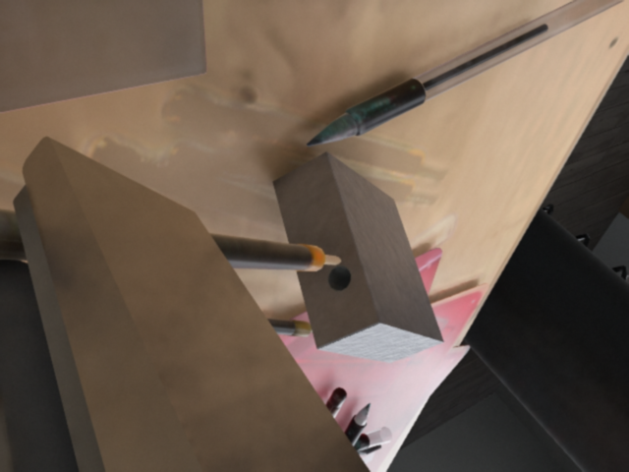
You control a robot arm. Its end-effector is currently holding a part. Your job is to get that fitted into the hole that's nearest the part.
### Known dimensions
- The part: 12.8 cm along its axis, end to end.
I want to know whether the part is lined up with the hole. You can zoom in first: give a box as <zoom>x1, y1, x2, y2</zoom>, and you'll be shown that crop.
<zoom>260, 210, 390, 340</zoom>
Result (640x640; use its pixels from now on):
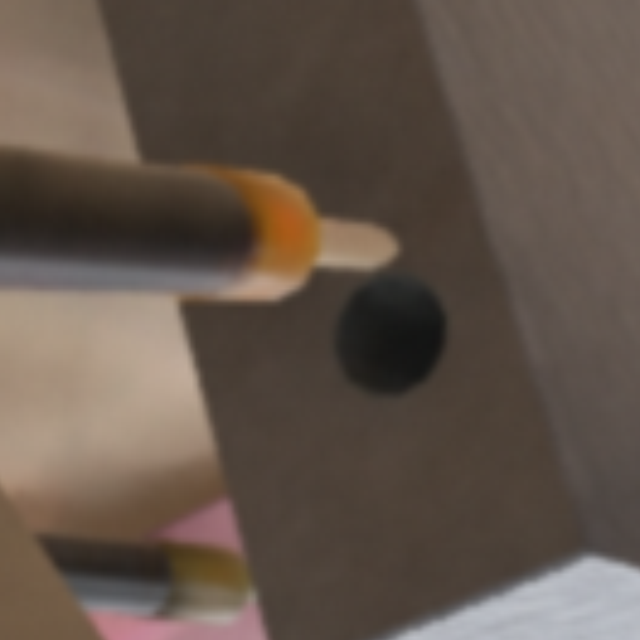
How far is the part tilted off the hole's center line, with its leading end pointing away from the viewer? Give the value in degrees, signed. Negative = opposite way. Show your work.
If it were straight, the part would be seen about 31° from end-on
It's seen about 17° from end-on
Its back end leans 31 - 17 = 14° toward the viewer, so its leading end points away from the viewer
So: 14
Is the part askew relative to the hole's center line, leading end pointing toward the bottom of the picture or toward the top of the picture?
Up
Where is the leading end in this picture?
x=389, y=248
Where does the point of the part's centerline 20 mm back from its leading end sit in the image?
x=268, y=238
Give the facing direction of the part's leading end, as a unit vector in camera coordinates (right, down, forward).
[0.33, 0.06, 0.94]
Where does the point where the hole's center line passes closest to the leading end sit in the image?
x=372, y=327
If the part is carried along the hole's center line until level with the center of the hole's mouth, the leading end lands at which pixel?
x=407, y=255
